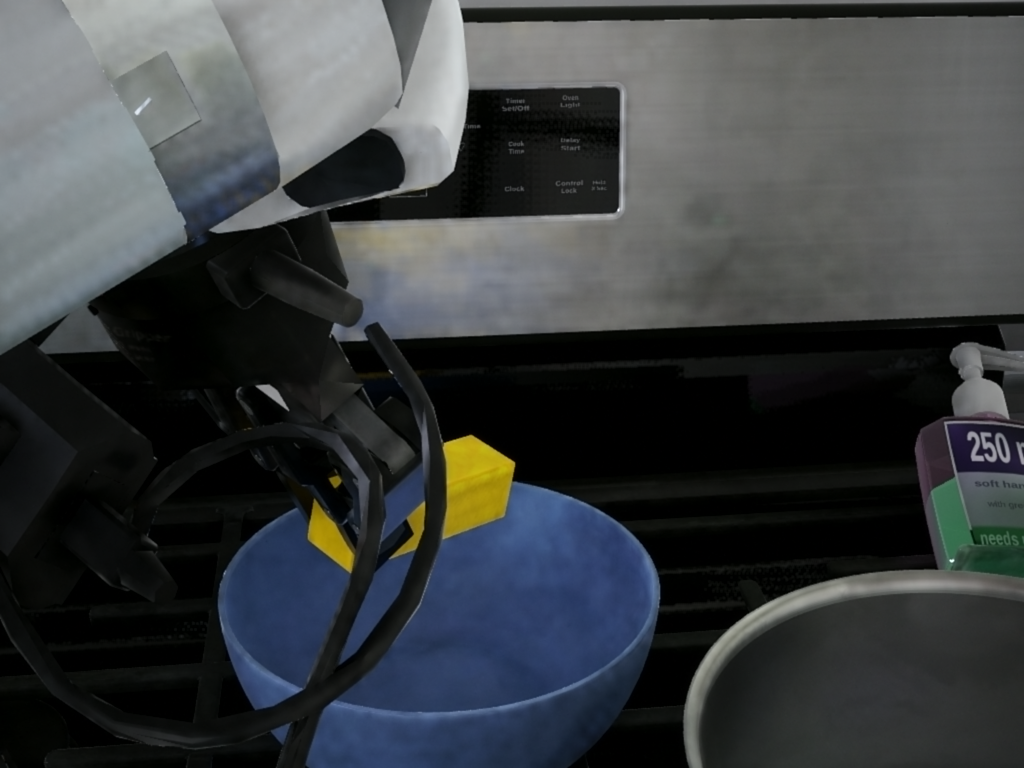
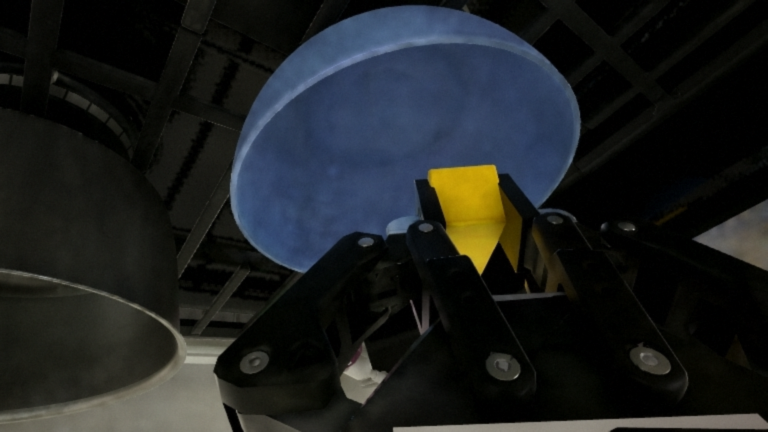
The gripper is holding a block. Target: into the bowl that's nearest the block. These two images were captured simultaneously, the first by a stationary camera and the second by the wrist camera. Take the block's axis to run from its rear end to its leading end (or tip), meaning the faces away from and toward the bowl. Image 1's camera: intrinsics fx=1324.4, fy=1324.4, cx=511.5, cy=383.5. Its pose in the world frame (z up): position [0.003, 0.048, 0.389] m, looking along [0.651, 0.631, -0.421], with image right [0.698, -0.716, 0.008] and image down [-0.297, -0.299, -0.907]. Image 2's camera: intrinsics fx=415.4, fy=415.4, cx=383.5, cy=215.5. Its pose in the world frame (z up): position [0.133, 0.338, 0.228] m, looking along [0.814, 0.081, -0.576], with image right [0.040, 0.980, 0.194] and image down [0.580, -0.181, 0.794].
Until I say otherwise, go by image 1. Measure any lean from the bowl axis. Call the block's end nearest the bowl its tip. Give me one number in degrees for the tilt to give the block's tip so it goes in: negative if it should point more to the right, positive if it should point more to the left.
-9.9°
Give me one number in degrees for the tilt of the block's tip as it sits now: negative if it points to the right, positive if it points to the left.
+9.9°
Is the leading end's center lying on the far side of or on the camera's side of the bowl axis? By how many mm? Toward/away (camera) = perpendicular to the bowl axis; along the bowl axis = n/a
far side, 9.1 mm
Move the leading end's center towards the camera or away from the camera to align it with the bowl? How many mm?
towards, 9.1 mm
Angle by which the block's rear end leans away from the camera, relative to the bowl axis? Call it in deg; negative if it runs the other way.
-0.8
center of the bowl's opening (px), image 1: [440, 580]
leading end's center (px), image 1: [409, 528]
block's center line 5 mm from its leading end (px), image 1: [411, 517]
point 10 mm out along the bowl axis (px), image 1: [440, 558]
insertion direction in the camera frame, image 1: [-0.01, 0.91, 0.42]
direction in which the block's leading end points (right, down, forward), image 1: [-0.18, 0.89, 0.42]
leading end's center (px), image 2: [449, 215]
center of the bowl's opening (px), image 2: [410, 194]
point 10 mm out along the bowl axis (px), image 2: [415, 210]
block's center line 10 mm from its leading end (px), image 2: [452, 234]
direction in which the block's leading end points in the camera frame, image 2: [-0.07, -0.87, 0.48]
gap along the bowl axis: 18.4 mm
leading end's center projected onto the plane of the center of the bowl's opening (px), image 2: [439, 186]
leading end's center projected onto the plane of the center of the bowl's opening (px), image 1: [410, 568]
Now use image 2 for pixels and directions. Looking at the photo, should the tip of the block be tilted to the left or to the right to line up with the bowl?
To the left.
